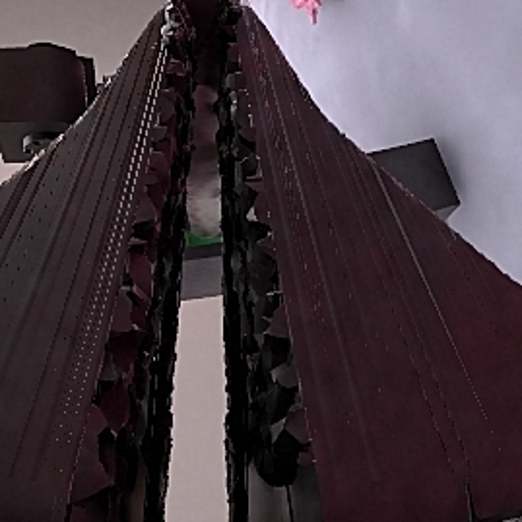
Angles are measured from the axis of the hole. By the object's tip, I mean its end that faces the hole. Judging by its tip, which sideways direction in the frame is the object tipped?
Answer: Right

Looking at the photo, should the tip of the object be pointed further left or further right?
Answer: It should be pointed further left.

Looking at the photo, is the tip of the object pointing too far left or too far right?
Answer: It's pointing too far right.

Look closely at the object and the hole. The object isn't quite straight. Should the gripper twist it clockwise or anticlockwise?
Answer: anticlockwise

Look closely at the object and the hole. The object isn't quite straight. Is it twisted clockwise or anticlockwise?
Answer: clockwise
